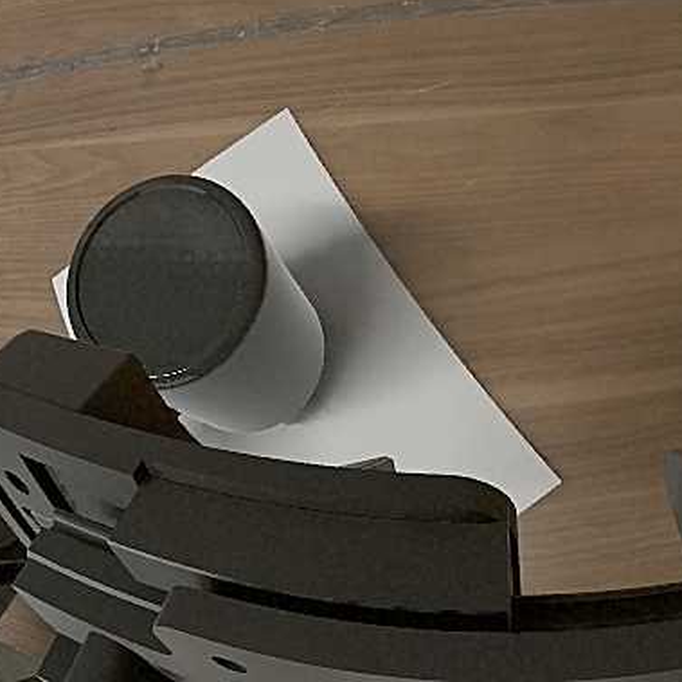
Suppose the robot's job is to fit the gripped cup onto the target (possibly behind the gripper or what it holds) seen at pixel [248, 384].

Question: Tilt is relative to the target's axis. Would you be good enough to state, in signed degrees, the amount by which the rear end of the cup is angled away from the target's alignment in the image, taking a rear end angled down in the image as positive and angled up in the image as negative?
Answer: -10°
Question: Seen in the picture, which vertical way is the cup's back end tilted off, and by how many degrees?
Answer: Up, 10°
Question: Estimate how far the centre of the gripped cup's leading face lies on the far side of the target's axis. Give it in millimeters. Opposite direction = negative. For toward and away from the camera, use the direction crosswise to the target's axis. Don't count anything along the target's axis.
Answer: -3.3
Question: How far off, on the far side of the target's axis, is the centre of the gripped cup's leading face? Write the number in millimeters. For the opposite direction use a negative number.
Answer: -3.3
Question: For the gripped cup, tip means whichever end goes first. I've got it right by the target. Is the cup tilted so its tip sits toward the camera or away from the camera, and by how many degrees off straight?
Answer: Tip away from the camera, 4°
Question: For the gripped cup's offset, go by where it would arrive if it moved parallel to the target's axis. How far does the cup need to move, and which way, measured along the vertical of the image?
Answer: 18.3 mm toward the bottom
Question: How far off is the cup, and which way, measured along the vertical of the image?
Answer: 18.3 mm toward the top
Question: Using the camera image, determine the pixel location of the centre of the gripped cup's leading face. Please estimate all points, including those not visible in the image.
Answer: (243, 349)
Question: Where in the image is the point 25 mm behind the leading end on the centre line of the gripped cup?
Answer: (226, 335)
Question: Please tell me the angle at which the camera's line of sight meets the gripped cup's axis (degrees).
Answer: 26
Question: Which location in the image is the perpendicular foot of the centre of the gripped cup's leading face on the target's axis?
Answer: (232, 381)
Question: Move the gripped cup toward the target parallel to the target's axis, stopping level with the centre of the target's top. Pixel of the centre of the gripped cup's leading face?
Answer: (259, 354)
